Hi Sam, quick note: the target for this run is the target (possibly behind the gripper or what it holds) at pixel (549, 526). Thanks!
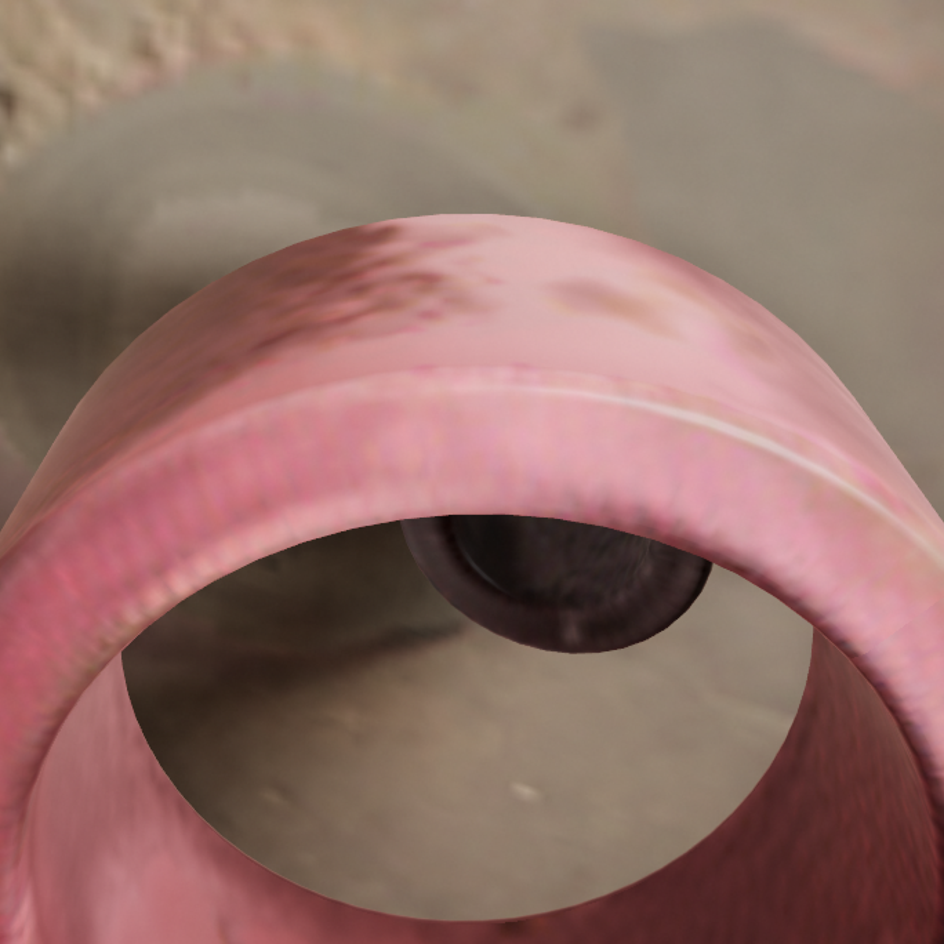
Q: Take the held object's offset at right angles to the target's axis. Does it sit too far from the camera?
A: Yes.
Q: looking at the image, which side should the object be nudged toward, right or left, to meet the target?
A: right
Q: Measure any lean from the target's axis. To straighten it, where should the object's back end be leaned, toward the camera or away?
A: It should be leaned away from the camera.
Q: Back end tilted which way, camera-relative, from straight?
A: Toward the camera.
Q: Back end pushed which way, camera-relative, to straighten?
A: Away from the camera.
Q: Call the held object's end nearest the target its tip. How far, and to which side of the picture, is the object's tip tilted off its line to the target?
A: 14° to the left
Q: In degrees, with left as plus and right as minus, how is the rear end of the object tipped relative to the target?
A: -14°
